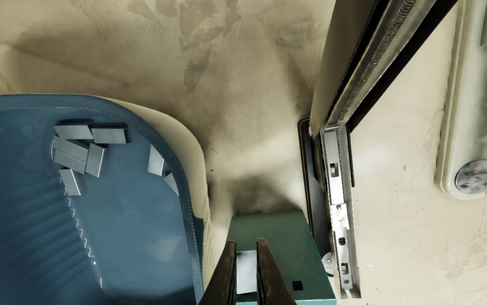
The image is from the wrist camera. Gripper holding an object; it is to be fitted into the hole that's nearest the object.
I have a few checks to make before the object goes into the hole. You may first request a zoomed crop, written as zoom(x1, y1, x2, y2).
zoom(180, 205, 280, 305)
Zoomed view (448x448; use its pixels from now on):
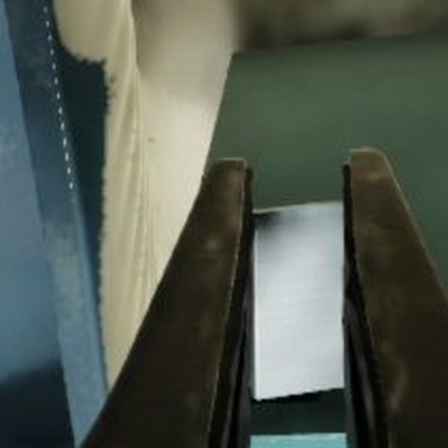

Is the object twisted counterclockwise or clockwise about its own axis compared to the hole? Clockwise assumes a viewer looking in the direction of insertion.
counterclockwise

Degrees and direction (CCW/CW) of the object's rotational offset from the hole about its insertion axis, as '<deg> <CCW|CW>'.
14 CCW

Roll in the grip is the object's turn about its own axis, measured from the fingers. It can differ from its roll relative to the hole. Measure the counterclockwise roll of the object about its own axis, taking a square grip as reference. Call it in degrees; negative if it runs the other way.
9

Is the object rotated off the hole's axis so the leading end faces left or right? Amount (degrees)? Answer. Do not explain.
left, 10°

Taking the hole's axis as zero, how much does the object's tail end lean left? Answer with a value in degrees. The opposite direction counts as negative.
-10

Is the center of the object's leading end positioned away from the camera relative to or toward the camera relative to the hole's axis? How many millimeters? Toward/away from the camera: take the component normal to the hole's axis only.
toward, 3.5 mm

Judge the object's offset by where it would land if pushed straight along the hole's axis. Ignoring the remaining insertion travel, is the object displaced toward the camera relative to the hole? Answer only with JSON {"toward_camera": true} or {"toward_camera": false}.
{"toward_camera": true}

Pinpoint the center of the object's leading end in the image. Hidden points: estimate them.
[301, 368]

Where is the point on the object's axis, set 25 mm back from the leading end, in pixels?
[300, 197]

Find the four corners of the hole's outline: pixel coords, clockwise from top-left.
[218, 347], [323, 342], [320, 401], [208, 406]

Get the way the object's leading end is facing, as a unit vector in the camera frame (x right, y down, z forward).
[0.01, 0.97, 0.24]

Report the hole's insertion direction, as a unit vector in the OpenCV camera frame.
[0.18, 0.95, 0.27]

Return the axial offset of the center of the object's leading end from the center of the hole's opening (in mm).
3.1 mm

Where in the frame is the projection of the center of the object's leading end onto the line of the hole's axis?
[262, 354]

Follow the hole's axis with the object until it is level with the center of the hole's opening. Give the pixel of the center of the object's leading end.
[305, 387]
